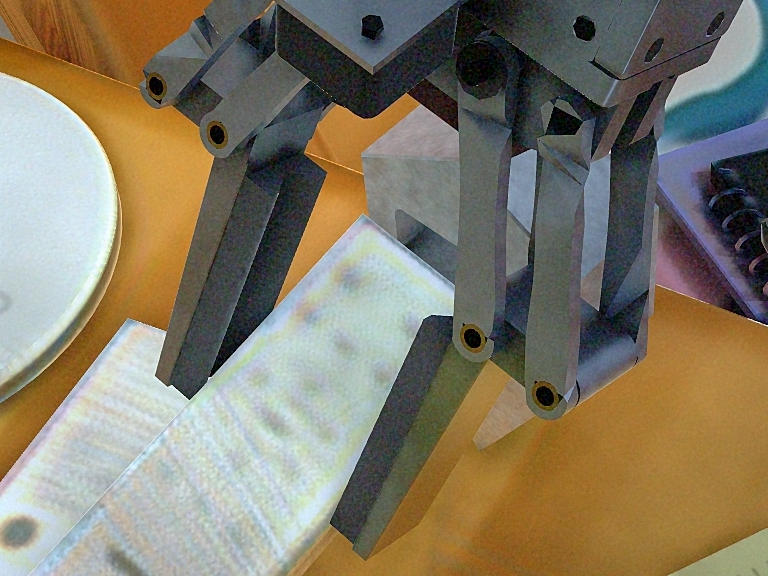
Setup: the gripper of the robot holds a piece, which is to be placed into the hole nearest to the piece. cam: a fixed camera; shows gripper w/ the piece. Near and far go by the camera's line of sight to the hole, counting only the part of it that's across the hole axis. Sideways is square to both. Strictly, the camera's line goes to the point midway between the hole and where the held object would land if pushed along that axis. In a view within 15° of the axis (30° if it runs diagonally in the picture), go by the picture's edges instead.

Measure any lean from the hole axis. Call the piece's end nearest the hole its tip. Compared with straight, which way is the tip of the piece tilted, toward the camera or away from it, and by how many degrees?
Toward the camera, 17°
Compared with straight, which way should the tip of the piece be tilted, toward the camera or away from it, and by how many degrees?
Away from the camera, 17°
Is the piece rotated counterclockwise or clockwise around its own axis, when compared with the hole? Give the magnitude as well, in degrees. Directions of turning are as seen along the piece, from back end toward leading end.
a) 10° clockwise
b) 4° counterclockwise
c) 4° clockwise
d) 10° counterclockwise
a
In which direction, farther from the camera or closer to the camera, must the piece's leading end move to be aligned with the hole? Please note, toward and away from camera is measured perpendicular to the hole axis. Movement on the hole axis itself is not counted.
Closer
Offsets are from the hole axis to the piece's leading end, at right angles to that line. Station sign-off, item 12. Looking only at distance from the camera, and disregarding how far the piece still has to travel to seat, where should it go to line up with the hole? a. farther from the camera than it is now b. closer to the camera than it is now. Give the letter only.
b
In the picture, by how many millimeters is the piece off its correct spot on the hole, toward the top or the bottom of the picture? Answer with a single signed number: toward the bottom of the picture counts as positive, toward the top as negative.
-4.6 mm
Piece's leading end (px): (435, 273)
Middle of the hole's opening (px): (466, 272)
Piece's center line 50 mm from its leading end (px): (290, 433)
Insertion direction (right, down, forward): [0.68, -0.59, 0.44]
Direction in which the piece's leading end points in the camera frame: [0.66, -0.73, 0.16]
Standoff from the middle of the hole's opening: 0.0054 m
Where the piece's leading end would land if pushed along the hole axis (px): (450, 259)
